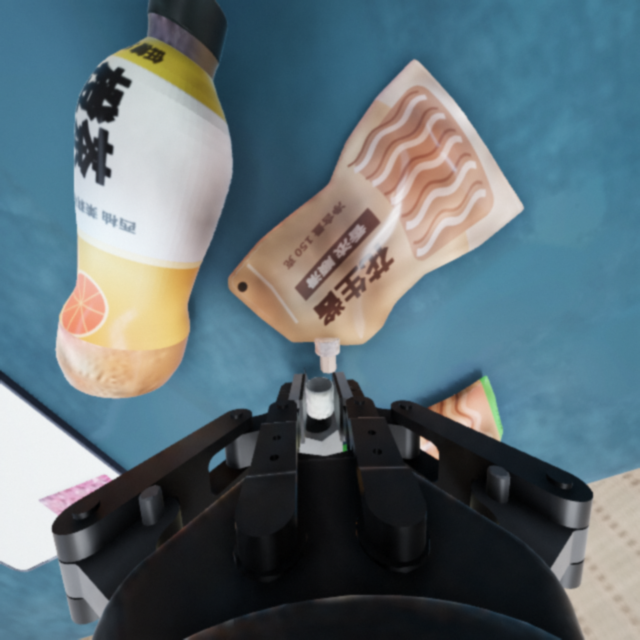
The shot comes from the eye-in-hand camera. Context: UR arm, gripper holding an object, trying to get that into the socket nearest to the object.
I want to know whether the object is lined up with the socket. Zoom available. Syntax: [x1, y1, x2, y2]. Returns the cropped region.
[270, 360, 370, 460]
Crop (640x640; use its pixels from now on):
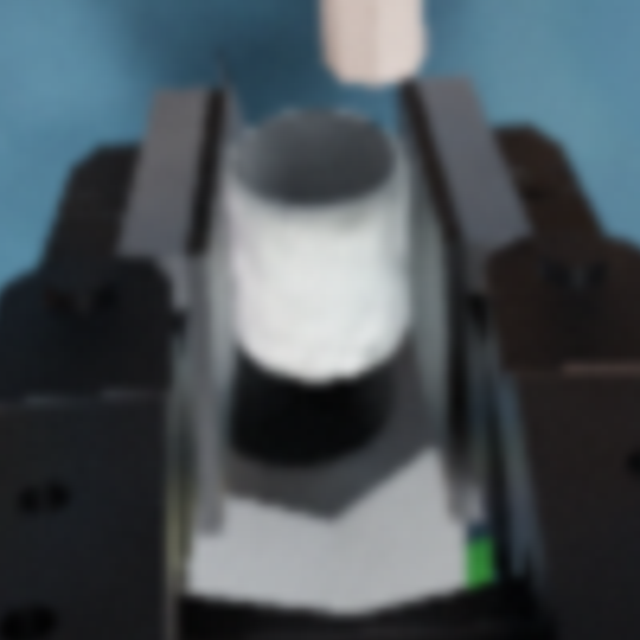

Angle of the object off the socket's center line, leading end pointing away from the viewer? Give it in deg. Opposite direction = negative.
2

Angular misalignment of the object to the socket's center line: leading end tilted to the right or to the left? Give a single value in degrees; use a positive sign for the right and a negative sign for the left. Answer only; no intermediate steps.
-1
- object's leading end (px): [321, 323]
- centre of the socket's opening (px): [300, 391]
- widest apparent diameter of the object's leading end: 175 px
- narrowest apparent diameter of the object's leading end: 126 px
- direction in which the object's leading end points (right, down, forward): [0.03, 0.92, 0.40]
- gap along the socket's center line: 9.7 mm
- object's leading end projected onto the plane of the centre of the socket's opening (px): [326, 403]
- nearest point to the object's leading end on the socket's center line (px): [295, 311]
